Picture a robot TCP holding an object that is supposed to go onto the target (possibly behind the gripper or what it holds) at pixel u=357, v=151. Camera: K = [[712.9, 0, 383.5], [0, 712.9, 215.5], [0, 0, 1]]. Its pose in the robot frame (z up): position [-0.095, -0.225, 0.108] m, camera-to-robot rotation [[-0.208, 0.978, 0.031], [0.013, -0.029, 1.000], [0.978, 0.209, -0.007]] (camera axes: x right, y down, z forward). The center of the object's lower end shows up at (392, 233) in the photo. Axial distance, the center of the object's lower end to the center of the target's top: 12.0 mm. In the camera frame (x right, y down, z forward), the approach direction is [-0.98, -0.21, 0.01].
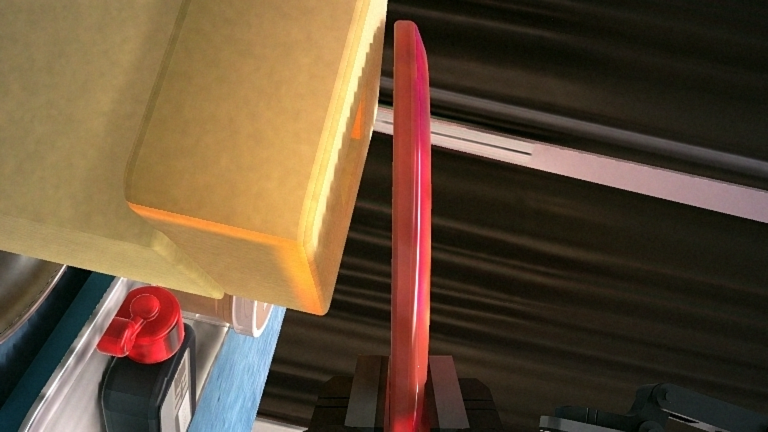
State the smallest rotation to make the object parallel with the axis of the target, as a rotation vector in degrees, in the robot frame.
[0, 11, 0]

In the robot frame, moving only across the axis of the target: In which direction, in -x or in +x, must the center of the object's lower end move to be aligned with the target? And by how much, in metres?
0.0173 m -x

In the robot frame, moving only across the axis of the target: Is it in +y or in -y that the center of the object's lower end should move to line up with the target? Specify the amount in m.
Can't tell exactly from this view: somewhere between 0.0090 m -y and 0.0040 m +y. I'd look again from closer, or from another side.

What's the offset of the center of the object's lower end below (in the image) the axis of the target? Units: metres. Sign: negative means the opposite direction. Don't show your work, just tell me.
0.0173

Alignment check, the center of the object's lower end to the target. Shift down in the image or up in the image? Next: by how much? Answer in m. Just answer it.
0.0173 m up

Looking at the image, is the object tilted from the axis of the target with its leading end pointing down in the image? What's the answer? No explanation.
Yes

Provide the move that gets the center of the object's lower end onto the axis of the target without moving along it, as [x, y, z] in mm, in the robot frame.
[-17.3, -3.6, 0.0]

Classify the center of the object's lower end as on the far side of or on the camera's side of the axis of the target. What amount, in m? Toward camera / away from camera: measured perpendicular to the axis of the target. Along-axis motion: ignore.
Hard to tell from this view: probably between 0.0050 m to the camera's side and 0.0070 m to the far side. I'd look again from closer, or from another side.

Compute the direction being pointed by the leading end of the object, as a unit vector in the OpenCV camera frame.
[-1.00, -0.01, 0.01]

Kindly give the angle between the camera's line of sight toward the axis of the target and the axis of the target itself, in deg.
86

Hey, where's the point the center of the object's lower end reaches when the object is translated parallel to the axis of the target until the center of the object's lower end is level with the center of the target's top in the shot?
(343, 222)

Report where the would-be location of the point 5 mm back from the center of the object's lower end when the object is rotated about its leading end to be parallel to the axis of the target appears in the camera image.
(412, 237)
